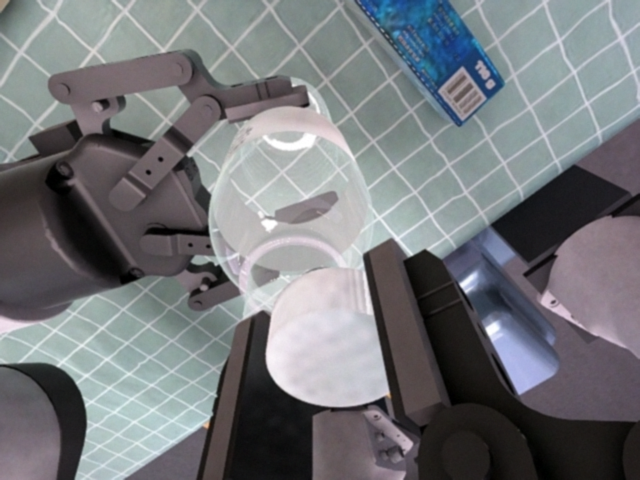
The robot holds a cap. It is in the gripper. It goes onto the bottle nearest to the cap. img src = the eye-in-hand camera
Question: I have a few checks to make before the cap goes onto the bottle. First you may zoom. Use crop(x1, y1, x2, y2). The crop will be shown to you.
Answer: crop(180, 180, 480, 480)
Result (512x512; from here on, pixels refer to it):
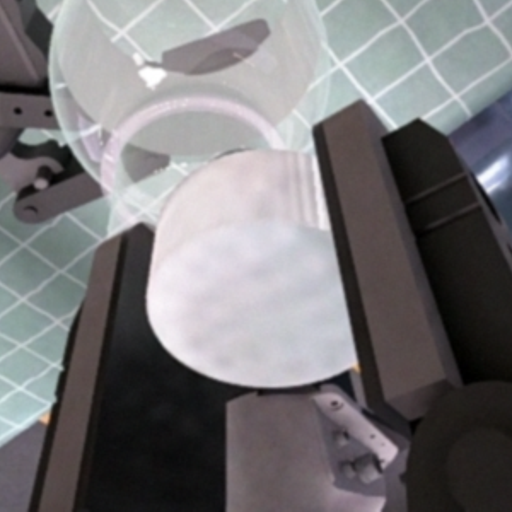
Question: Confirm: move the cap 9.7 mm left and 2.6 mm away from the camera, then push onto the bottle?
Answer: No. Swing the cap's back end 5 degrees right, pivoting on its leading end. Then make that move, and guide it straight on.
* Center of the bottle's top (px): [198, 234]
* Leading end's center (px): [267, 235]
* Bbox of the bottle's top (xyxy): [107, 163, 287, 296]
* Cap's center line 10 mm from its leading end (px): [269, 293]
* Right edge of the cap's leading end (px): [379, 231]
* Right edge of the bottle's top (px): [288, 225]
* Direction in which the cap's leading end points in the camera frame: [0.02, -0.55, 0.84]
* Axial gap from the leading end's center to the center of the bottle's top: 4.2 mm
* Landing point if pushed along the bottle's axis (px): [264, 214]
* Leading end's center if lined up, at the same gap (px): [199, 255]
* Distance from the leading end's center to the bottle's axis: 10.1 mm
